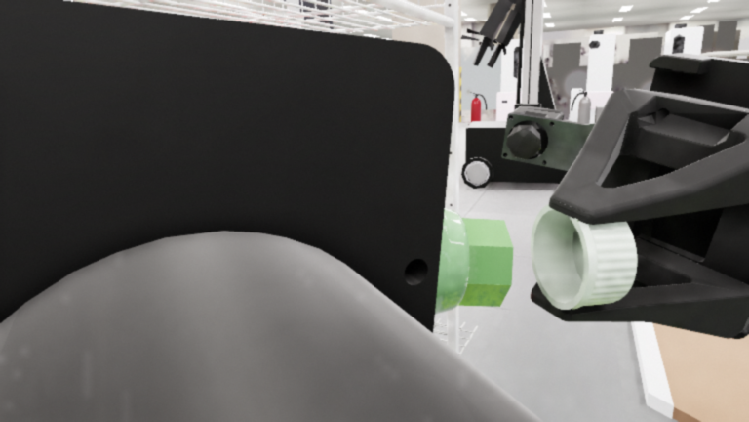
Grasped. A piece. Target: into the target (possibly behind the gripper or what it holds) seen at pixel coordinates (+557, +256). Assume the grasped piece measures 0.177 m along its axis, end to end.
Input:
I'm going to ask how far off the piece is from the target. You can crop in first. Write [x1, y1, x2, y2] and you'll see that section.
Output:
[390, 130, 620, 360]
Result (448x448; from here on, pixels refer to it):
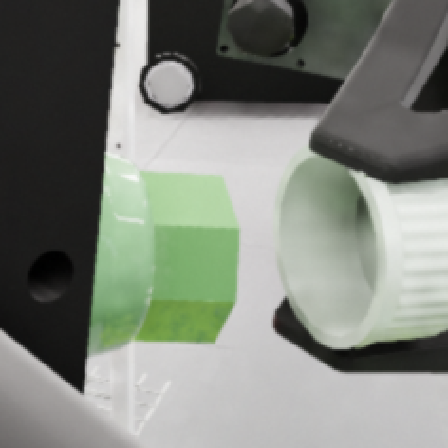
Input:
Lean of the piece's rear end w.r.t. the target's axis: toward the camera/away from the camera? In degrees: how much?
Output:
Away, 2°
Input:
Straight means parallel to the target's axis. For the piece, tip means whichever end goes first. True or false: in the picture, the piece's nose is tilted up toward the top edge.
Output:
False
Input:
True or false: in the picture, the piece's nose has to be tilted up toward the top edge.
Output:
True
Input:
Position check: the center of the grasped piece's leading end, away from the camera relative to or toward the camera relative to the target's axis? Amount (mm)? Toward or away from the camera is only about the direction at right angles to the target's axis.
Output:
Away, 0.5 mm
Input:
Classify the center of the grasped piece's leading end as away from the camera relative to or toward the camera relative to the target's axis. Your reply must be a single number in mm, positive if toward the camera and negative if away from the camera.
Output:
-0.5
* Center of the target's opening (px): [325, 245]
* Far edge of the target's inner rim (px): [281, 249]
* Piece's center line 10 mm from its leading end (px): [142, 253]
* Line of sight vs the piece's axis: 69°
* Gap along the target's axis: 19.7 mm
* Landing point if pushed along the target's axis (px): [323, 244]
